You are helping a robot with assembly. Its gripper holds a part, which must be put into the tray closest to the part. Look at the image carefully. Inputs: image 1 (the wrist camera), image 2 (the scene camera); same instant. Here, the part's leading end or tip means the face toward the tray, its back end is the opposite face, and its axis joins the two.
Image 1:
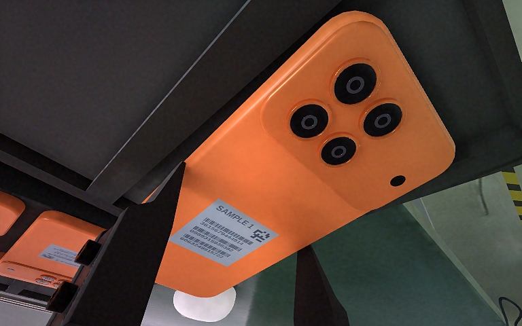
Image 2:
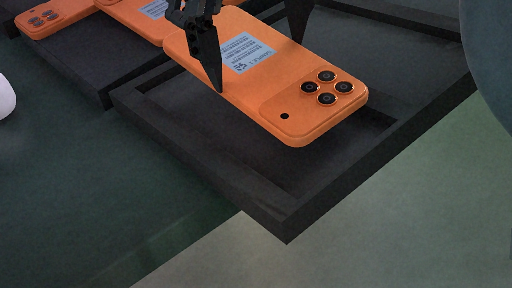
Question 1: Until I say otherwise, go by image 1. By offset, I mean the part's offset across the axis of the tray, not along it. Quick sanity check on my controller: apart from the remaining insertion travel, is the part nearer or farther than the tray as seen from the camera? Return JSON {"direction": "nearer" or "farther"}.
{"direction": "nearer"}
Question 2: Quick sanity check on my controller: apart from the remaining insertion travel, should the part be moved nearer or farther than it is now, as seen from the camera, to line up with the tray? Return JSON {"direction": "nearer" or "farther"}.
{"direction": "farther"}
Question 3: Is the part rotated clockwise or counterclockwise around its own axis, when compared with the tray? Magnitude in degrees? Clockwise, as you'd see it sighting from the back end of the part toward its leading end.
counterclockwise, 1.0 degrees
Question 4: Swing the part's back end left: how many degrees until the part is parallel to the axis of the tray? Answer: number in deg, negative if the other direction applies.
7.3
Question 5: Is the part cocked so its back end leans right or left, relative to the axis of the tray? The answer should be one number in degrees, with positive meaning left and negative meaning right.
-7.3
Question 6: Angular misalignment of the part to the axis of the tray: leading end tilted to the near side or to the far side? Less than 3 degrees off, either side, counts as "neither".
far side
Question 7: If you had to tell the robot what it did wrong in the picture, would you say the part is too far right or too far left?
I'd say it's too far left.
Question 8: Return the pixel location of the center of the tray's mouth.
(264, 178)
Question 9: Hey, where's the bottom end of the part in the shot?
(251, 202)
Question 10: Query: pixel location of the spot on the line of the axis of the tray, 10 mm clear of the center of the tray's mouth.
(262, 192)
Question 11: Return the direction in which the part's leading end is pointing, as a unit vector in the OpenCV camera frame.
[-0.05, -0.62, 0.78]
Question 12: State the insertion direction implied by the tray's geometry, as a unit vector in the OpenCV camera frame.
[0.09, -0.72, 0.69]
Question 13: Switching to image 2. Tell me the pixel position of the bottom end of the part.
(259, 72)
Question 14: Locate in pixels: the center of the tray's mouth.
(251, 104)
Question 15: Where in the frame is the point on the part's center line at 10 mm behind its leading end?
(258, 62)
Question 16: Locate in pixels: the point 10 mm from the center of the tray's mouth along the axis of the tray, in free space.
(248, 94)
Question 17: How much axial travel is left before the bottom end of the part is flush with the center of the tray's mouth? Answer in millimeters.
25.1 mm
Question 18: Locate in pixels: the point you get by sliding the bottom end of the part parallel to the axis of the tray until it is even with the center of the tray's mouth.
(265, 99)
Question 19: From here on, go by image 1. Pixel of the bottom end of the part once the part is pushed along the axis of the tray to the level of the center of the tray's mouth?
(256, 164)
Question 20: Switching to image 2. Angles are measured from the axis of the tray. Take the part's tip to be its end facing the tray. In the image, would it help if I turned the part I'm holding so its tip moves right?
Yes
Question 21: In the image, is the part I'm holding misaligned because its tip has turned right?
No
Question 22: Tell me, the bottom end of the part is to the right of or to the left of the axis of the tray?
right
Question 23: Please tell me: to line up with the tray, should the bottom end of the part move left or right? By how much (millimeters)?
left, 11.9 mm
